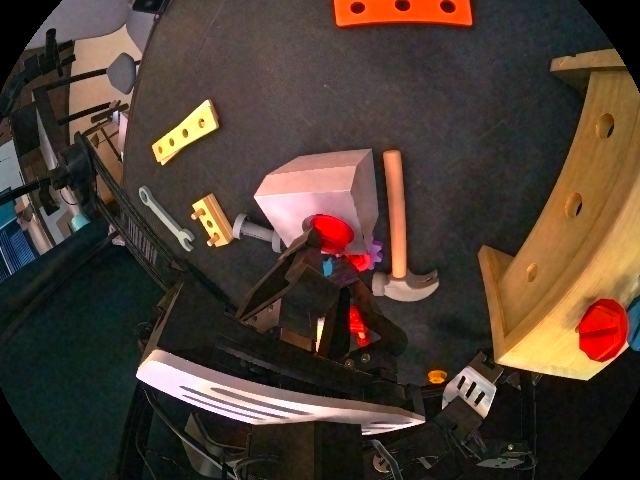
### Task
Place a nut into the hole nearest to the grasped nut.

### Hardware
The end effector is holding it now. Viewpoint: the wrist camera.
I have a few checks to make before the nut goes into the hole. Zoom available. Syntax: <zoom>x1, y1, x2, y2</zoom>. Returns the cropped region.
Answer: <zoom>270, 180, 370, 280</zoom>
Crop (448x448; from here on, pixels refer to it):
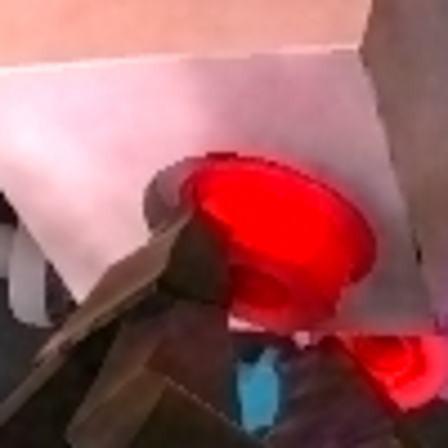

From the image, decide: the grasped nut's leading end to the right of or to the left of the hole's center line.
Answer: Right

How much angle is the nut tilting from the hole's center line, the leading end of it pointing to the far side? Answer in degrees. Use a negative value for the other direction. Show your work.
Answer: If it were straight, the nut would be seen about 54° from end-on
It's seen about 58° from end-on
Its back end leans 58 - 54 = 4° to the far side, so its leading end points to the near side
Answer: -4

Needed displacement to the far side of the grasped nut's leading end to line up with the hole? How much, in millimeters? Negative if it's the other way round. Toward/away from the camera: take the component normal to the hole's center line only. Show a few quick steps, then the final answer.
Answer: Leading end at [277, 225], hole at [252, 231]
Gap along the axis ≈ 1.7 mm
Pushed straight in, it lands at [279, 216]
Its miss has a component of 21.7 px to the near side
Scale that way ≈ 3.52 px/mm
Offset = 21.7 / 3.52 = 6.2 mm
Answer: +6.2
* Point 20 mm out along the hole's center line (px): [223, 329]
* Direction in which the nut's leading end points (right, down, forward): [0.32, -0.82, 0.48]
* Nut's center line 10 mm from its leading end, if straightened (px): [263, 273]
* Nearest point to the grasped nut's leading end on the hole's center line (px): [250, 239]
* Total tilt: 6°
